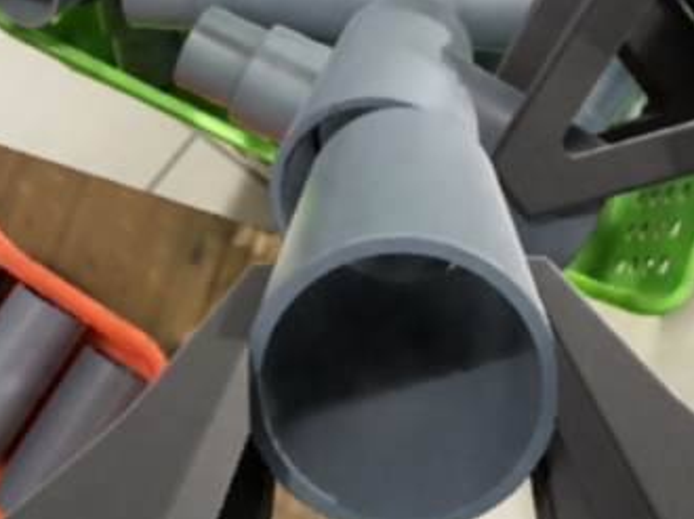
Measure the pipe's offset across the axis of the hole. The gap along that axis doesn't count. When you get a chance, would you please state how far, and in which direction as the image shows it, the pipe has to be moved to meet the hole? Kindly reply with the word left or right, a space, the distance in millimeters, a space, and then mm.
left 5 mm
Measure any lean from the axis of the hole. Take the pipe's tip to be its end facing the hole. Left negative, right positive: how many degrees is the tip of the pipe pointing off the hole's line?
-2°
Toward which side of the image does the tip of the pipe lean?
Left
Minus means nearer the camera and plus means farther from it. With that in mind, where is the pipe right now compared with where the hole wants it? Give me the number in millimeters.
-7 mm
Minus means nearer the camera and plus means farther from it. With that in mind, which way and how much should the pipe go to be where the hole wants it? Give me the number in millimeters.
+7 mm
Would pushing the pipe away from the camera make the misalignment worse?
No
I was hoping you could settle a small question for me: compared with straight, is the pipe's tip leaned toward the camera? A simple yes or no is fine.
No
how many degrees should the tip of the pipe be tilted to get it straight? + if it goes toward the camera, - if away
+7°
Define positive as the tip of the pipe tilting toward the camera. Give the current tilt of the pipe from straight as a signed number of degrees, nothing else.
-7
